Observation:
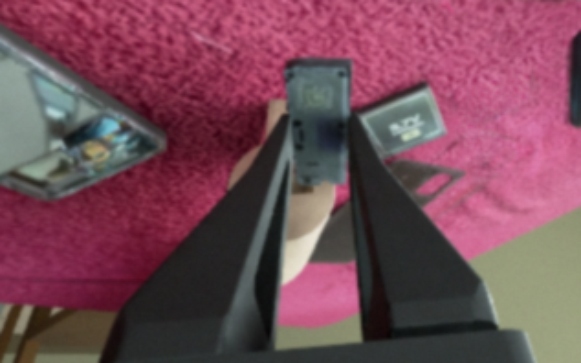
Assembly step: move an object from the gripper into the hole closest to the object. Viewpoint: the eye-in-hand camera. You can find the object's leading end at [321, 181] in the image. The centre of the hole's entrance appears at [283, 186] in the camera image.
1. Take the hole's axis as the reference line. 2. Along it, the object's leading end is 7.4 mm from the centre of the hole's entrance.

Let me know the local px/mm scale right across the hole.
2.4
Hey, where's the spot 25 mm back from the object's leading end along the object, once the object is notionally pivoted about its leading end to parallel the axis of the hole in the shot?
[335, 146]
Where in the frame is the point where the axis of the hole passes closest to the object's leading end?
[286, 176]
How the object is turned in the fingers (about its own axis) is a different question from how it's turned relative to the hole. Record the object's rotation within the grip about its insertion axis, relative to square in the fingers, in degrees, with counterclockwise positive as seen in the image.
-5.0°
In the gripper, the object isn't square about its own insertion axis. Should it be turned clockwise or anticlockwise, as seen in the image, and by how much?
anticlockwise, 5.0°
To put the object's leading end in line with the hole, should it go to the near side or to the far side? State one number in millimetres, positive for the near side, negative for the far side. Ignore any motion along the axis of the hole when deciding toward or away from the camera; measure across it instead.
3.1
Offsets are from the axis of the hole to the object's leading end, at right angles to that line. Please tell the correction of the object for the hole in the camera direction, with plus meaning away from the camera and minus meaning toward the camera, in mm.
-3.1 mm
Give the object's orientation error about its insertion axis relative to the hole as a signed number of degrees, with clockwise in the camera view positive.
13.6°
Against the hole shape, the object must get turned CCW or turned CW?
CCW
